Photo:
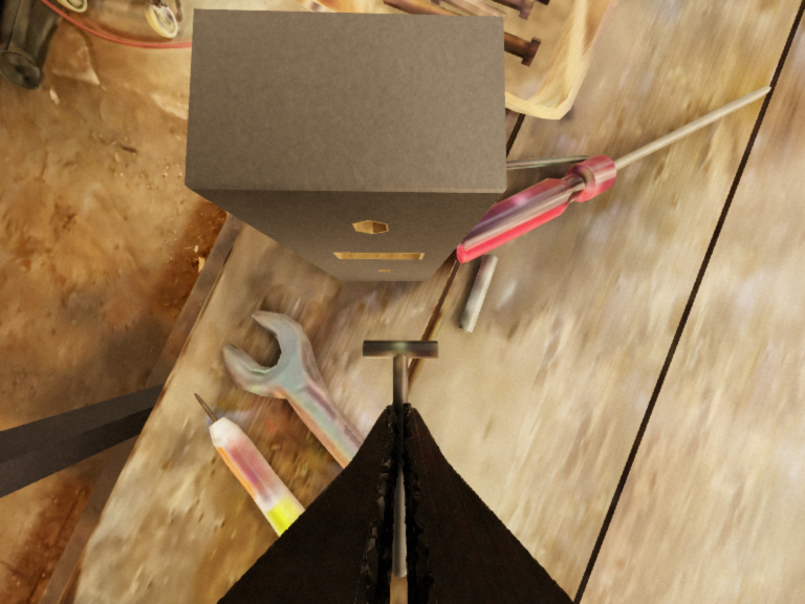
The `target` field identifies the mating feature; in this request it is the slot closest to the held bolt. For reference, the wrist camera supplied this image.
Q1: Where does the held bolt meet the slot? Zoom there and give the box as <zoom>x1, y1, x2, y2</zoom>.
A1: <zoom>180, 124, 660, 604</zoom>
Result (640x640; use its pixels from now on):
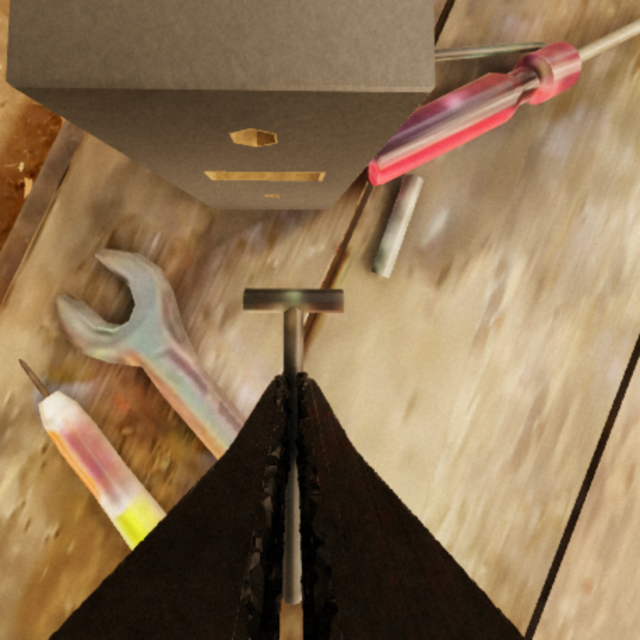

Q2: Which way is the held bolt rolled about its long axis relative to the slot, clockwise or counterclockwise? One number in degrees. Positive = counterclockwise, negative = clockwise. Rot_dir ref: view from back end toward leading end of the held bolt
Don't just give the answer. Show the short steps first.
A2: Across its leading end, its midline runs from (245, 288) to (342, 288)
Matched to the slot, that would run from (244, 288) to (342, 288)
So it's rolled about 1° counterclockwise
So: +1

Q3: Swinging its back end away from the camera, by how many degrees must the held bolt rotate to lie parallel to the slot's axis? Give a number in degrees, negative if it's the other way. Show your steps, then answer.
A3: If it were straight, the held bolt would be seen about 96° from end-on
It's seen about 94° from end-on
Its back end leans 96 - 94 = 2° closer to the camera, so its leading end points farther from the camera
So: +2

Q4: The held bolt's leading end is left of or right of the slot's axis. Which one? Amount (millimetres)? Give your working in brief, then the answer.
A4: Leading end at (293, 288), slot at (266, 176)
Gap along the axis ≈ 31.9 mm
Pushed straight in, it lands at (294, 178)
Its miss has a component of 28.3 px right
Scale that way ≈ 3.47 px/mm
Offset = 28.3 / 3.47 = 8.2 mm
So: 8.2 mm right

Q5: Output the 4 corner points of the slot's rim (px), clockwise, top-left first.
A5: (208, 171), (320, 172), (317, 180), (216, 179)

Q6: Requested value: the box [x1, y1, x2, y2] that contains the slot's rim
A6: [208, 171, 320, 180]

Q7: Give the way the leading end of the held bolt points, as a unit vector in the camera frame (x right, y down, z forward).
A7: [0.00, -1.00, 0.09]

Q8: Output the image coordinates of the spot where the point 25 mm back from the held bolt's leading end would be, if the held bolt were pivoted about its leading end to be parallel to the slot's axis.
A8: (293, 377)
